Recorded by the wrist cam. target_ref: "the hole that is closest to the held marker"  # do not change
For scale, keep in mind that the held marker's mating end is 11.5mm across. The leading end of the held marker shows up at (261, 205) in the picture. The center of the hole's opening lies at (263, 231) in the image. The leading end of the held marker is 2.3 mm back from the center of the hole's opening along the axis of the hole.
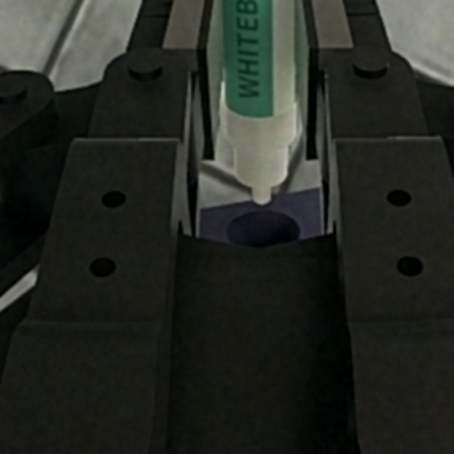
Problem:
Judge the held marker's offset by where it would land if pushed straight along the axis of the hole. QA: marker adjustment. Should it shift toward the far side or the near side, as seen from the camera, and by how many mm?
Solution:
Near side, 6.9 mm
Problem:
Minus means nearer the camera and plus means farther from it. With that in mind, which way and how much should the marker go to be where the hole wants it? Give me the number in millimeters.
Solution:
-6.9 mm
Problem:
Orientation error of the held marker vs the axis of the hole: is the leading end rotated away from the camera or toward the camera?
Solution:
Away
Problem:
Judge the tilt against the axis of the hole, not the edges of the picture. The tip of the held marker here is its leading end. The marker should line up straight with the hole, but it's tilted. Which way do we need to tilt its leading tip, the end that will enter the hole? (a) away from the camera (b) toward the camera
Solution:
b
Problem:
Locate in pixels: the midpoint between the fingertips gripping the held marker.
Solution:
(259, 11)
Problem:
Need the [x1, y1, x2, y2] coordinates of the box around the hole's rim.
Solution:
[226, 210, 300, 254]
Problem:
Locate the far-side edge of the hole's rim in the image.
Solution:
(262, 210)
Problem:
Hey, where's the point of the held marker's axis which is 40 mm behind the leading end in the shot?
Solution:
(258, 44)
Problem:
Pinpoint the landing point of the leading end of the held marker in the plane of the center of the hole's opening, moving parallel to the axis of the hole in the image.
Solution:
(262, 213)
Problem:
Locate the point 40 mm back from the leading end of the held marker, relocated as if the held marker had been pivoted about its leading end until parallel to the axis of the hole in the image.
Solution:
(259, 40)
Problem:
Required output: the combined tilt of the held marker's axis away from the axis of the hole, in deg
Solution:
3°
